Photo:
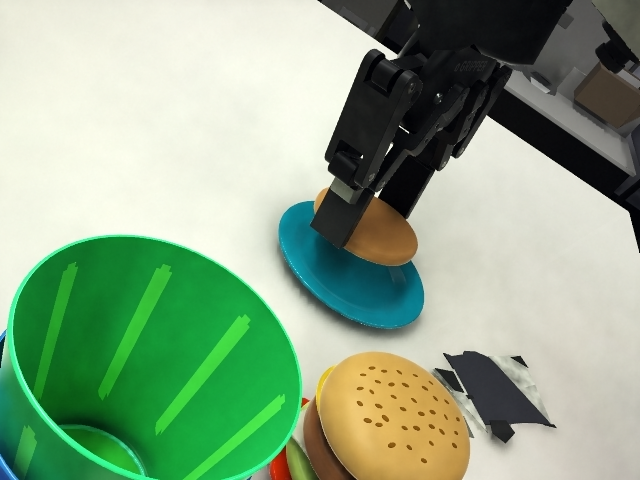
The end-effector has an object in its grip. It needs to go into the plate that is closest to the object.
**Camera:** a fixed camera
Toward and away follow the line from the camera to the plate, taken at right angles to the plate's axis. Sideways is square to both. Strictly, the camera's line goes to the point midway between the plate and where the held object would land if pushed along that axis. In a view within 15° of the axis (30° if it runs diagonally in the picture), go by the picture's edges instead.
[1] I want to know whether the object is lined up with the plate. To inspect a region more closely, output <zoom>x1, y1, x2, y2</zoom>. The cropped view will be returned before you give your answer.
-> <zoom>210, 120, 470, 380</zoom>
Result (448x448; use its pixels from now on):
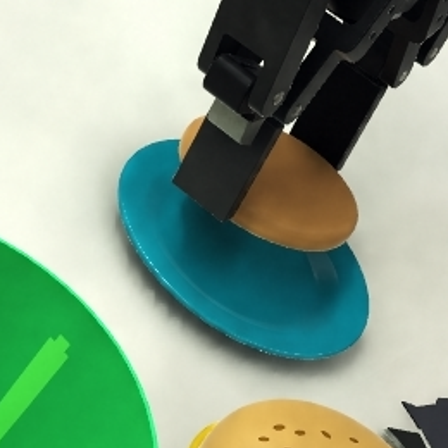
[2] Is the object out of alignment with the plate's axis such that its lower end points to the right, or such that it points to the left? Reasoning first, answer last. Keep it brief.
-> Lower end at x=262, y=191
10 mm back along its center line: x=276, y=168
If it were straight, that would be at x=278, y=170
The difference has a component of 2.7 px to the left
At about 2.99 px/mm, that's 2.7 / 2.99 = 0.9 mm
Its rear end leans asin(0.9 / 10) = 5° that way, so its lower end points to the right
Answer: Right
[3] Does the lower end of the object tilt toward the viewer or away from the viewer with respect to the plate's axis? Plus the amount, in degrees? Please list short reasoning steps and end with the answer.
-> Lower end at x=262, y=191
10 mm back along its center line: x=276, y=168
If it were straight, that would be at x=278, y=170
The difference has a component of 1.0 px away from the viewer
At about 1.46 px/mm, that's 1.0 / 1.46 = 0.7 mm
Its rear end leans asin(0.7 / 10) = 4° that way, so its lower end points toward the viewer
Answer: 4° toward
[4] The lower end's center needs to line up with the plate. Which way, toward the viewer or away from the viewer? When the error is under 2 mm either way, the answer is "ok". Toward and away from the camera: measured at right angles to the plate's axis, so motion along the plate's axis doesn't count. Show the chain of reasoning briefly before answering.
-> Lower end at x=262, y=191, plate at x=248, y=240
Gap along the axis ≈ 18.6 mm
Pushed straight in, it lands at x=234, y=228
Its miss has a component of 1.5 px away from the viewer
Scale that way ≈ 1.55 px/mm
Offset = 1.5 / 1.55 = 1.0 mm
Answer: ok
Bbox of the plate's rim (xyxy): [132, 148, 358, 343]
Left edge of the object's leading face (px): x=183, y=140
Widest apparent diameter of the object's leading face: 189 px
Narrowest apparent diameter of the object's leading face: 84 px
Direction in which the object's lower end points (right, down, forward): [-0.44, 0.76, 0.48]
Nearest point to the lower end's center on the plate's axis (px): x=276, y=203
